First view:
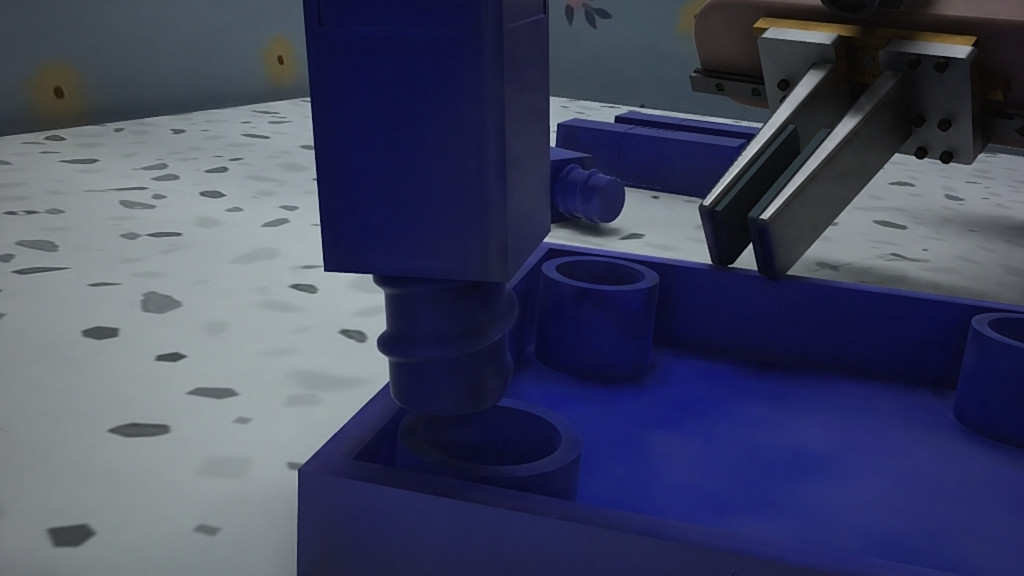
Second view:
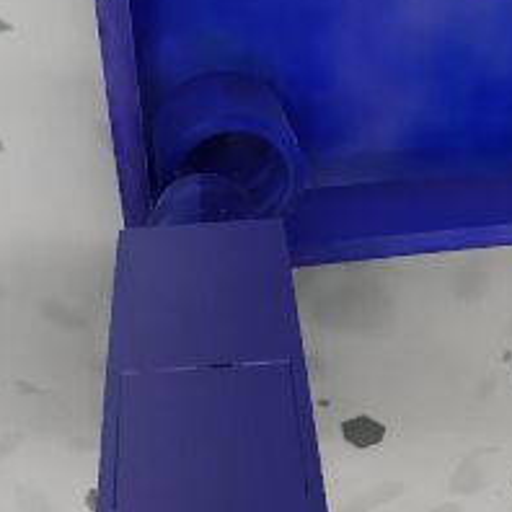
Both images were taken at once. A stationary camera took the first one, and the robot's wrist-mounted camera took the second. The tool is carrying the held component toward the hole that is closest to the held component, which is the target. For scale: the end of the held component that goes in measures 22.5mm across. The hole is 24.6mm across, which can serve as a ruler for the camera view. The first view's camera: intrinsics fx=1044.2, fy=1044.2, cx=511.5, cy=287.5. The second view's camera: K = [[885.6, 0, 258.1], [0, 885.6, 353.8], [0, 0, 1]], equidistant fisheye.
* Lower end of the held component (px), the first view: (450, 391)
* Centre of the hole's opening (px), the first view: (491, 433)
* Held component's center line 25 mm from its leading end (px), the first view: (444, 253)
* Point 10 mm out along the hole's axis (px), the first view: (494, 380)
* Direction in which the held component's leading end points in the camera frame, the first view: [0.02, 0.95, 0.31]
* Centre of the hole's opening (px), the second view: (232, 181)
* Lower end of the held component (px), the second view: (204, 212)
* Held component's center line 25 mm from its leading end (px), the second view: (206, 285)
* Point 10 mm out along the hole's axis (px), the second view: (238, 204)
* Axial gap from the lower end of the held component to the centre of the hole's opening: 7.6 mm
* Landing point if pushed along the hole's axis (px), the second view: (200, 194)
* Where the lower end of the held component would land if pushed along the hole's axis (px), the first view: (447, 431)
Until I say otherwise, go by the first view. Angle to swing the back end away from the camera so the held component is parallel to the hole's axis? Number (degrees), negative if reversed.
1
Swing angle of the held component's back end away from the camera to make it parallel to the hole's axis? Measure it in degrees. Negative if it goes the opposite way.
1
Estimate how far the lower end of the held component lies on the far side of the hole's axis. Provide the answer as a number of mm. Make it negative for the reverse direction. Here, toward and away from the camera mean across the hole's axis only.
-0.4
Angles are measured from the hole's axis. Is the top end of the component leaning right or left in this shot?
Left.
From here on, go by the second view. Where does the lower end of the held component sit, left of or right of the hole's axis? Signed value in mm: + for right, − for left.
-7.5
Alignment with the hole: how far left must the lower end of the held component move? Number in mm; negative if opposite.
-7.5
